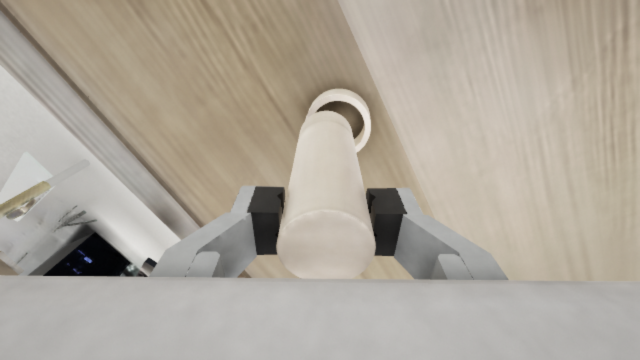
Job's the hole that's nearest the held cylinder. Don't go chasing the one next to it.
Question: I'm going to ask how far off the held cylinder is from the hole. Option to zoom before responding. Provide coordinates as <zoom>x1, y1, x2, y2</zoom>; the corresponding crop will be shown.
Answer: <zoom>170, 60, 400, 290</zoom>
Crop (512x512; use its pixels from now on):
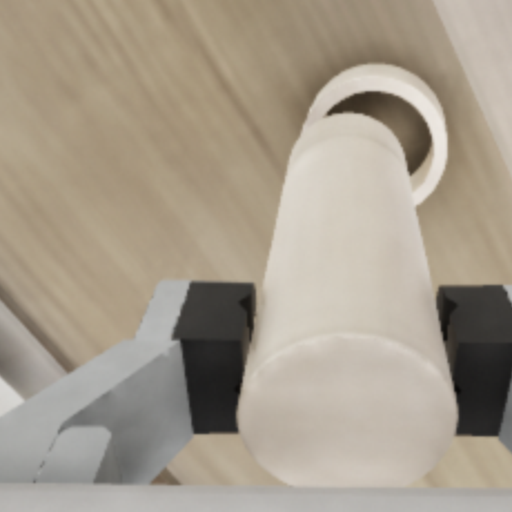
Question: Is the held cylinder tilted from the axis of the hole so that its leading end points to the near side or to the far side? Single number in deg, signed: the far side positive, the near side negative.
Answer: 1
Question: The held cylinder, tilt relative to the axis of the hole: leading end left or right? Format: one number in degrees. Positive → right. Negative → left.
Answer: -6
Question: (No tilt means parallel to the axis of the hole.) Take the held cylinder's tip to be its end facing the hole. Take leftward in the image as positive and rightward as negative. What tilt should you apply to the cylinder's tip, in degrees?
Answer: -6°
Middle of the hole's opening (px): (373, 151)
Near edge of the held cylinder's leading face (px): (358, 112)
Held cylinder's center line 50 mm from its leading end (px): (348, 271)
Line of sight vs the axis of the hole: 21 degrees
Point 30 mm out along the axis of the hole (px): (365, 197)
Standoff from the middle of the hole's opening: 1.51 cm
